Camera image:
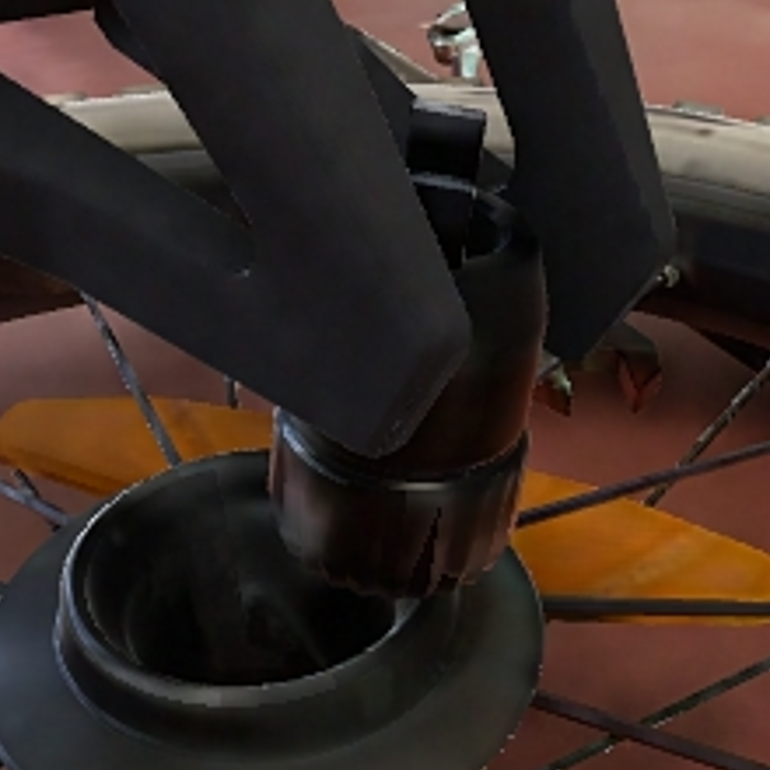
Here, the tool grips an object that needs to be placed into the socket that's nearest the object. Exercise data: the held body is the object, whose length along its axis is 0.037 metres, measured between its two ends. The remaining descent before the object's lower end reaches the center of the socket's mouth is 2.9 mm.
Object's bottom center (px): (389,527)
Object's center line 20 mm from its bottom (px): (414,346)
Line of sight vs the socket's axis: 49 deg
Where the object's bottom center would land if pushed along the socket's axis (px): (390,549)
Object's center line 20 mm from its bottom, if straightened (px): (384,344)
